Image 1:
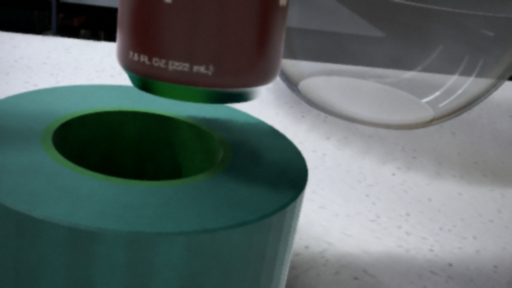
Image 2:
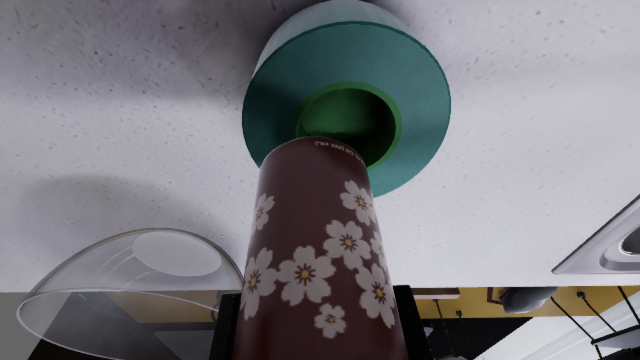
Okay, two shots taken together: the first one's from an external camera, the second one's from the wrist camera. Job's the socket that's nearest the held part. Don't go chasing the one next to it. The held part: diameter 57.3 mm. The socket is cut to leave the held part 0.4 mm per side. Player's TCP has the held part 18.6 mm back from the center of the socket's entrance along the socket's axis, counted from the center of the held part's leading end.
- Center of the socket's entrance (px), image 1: [139, 141]
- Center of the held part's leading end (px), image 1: [196, 87]
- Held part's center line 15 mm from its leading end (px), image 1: [200, 45]
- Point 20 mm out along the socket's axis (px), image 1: [145, 87]
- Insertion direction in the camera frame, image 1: [-0.16, 0.91, 0.39]
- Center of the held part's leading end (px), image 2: [313, 167]
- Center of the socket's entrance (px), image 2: [345, 135]
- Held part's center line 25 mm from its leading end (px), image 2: [314, 204]
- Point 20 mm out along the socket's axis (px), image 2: [348, 157]
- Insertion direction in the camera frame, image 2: [-0.02, -0.68, 0.73]
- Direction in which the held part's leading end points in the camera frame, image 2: [-0.04, -0.75, 0.66]
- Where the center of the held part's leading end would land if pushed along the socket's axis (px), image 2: [312, 147]
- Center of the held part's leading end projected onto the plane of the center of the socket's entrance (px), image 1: [190, 135]
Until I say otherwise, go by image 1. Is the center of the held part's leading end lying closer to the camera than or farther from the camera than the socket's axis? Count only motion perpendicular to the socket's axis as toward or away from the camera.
Farther
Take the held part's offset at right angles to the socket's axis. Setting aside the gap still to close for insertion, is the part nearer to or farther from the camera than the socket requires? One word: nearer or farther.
farther
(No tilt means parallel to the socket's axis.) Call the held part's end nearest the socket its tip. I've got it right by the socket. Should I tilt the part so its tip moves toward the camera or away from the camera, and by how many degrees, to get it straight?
Tip away from the camera, 5°
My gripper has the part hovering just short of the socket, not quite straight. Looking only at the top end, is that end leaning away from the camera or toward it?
Away from the camera.
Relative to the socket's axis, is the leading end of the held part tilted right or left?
Right
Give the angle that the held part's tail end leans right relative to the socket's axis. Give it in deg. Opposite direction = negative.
-2
